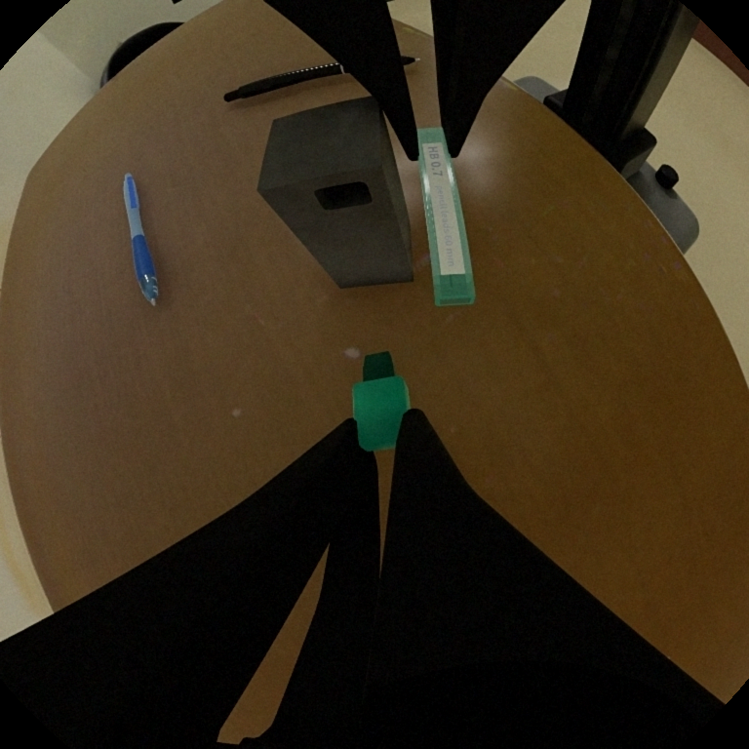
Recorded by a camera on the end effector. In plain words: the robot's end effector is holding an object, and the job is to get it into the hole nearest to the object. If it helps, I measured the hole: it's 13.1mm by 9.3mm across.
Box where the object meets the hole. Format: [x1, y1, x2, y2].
[230, 130, 610, 510]
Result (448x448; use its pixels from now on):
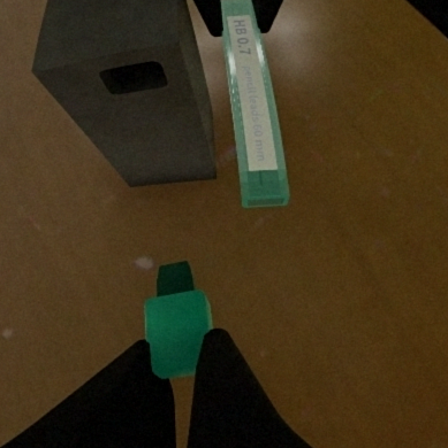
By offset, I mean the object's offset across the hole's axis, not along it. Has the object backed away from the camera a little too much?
Yes
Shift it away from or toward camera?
Toward
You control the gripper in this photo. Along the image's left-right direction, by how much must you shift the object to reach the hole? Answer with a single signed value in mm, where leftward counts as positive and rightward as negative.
+7.8 mm
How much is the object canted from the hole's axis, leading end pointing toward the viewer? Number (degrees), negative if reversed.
-19
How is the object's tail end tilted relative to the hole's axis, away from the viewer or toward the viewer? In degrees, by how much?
toward, 19 degrees
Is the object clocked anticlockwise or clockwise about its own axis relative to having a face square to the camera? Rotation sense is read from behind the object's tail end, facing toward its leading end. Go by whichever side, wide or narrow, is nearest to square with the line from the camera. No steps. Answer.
anticlockwise
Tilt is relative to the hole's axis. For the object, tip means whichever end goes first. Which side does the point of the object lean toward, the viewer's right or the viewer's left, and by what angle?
The viewer's left, 2°
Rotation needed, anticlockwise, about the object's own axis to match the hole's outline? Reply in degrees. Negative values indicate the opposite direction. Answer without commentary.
-3
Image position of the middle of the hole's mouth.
(133, 78)
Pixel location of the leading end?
(174, 266)
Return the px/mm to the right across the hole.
4.8
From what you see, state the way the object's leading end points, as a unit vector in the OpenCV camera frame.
[-0.07, -0.89, 0.44]
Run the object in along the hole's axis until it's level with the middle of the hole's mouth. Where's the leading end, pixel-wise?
(171, 83)
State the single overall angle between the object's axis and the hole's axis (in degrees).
19 degrees
